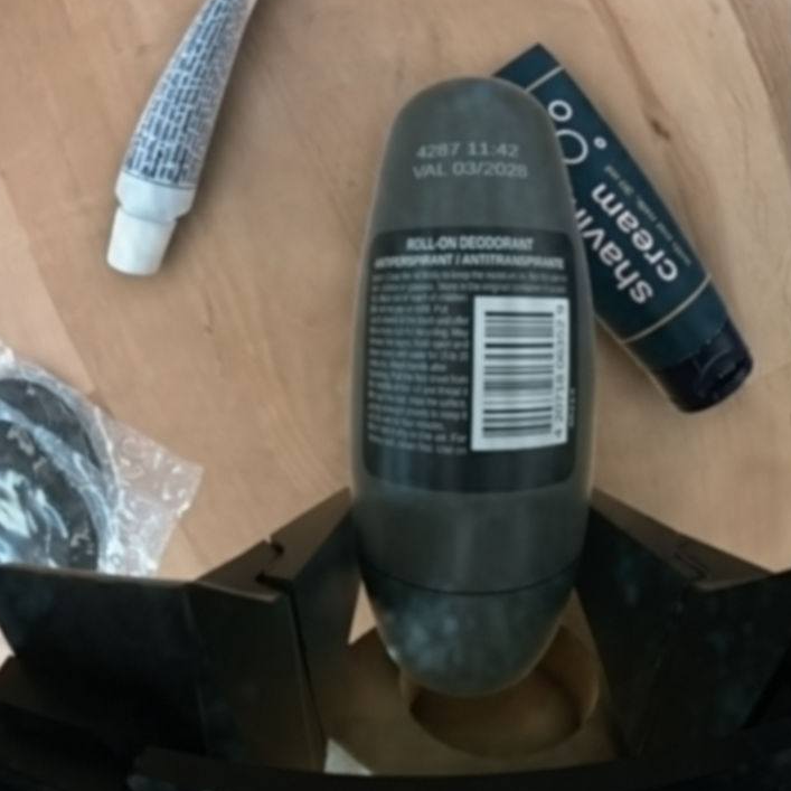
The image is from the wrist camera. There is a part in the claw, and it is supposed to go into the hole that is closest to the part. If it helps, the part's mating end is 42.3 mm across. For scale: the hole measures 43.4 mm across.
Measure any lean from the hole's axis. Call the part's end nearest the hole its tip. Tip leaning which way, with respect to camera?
Toward the camera.
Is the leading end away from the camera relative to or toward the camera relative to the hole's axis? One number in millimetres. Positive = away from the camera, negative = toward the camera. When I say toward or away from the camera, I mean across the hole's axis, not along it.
4.5
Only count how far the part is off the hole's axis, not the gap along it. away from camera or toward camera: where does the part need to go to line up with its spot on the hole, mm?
toward camera, 4.5 mm
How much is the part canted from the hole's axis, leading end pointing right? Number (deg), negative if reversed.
0
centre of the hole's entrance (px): [500, 673]
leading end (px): [465, 650]
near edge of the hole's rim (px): [496, 758]
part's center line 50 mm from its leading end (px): [471, 432]
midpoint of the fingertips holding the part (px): [462, 500]
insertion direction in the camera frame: [0.02, 0.91, 0.41]
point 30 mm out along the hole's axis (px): [511, 569]
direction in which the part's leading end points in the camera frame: [0.01, 0.96, 0.28]
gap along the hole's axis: 2.2 mm
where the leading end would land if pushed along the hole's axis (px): [465, 656]
